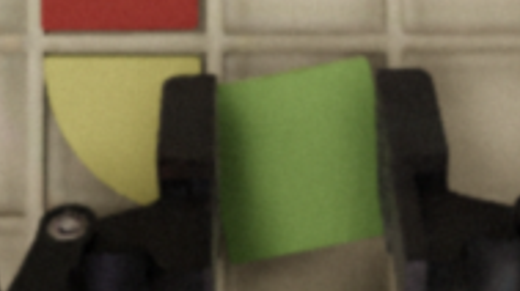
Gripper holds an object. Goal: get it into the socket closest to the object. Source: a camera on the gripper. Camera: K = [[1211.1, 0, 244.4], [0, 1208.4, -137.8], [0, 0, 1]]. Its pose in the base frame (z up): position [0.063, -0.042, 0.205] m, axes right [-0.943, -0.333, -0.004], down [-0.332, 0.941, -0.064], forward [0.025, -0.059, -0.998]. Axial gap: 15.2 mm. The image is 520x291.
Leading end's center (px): (298, 156)
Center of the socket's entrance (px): (305, 134)
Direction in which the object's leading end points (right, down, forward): [0.01, 0.04, 1.00]
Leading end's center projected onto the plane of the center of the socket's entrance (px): (294, 139)
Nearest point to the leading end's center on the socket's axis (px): (310, 150)

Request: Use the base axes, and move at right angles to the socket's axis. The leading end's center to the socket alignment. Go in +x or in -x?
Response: -x

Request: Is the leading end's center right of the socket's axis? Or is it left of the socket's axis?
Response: Left

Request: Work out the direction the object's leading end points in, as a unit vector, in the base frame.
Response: [0.01, -0.02, -1.00]

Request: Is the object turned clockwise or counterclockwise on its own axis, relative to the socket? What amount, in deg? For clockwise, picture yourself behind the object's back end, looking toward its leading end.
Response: Counterclockwise, 11°

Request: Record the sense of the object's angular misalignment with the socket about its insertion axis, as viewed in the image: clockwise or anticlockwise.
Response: anticlockwise

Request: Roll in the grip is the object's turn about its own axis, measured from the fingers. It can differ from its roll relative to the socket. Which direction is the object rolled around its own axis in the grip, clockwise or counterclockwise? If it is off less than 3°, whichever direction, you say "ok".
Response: Counterclockwise

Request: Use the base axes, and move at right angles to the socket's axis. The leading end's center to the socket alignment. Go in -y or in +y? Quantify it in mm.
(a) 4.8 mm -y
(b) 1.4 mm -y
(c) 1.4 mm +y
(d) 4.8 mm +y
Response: b

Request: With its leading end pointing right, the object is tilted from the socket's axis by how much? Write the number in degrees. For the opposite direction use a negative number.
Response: 0

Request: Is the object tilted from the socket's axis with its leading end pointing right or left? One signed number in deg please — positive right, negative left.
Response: 0

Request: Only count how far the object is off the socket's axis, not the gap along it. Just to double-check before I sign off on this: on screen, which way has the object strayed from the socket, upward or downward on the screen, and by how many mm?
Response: Downward, 0.9 mm

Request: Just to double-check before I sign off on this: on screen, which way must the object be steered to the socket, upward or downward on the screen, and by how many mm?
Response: Upward, 0.9 mm

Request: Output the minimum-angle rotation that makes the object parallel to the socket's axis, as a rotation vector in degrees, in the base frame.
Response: [1, 0, 0]
